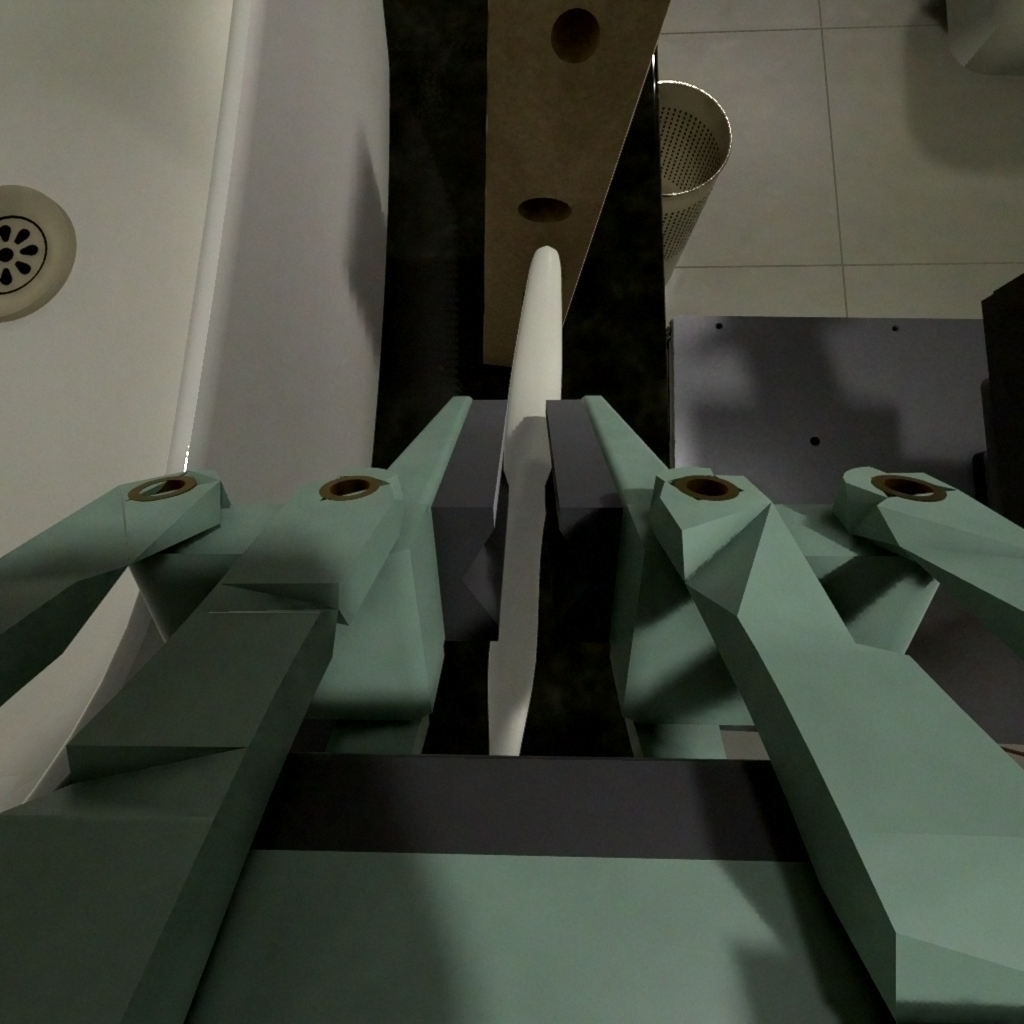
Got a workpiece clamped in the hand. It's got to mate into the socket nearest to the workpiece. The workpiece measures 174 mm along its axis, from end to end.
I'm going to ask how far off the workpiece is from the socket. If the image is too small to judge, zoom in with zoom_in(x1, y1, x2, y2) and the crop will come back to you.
zoom_in(410, 130, 690, 410)
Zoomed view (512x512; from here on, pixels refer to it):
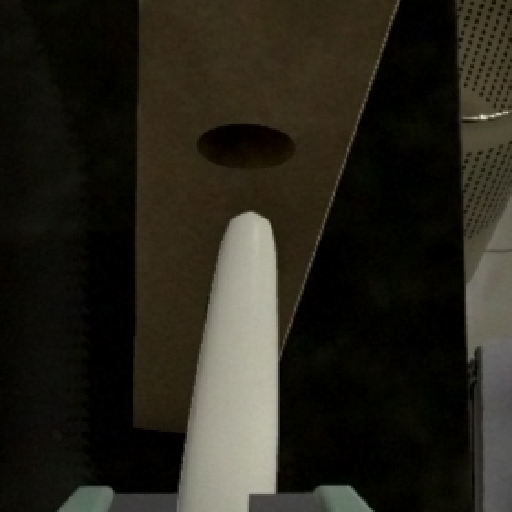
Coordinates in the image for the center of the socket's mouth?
(246, 147)
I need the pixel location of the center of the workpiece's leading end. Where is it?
(250, 214)
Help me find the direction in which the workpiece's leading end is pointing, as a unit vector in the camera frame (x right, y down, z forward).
[0.09, -0.98, 0.20]
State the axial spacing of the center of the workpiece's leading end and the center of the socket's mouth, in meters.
0.012 m
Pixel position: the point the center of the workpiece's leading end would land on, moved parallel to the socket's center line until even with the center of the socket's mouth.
(257, 139)
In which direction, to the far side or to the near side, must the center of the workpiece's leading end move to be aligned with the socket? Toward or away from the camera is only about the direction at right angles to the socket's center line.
Far side
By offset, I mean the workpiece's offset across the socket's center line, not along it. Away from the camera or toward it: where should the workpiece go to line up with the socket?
Away from it
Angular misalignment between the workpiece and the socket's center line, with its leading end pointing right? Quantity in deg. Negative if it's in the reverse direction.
0
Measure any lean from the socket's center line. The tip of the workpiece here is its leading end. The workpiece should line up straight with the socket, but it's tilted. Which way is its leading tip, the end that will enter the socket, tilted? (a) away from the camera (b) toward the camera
a
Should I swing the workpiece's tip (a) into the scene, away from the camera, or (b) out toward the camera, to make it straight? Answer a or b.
b
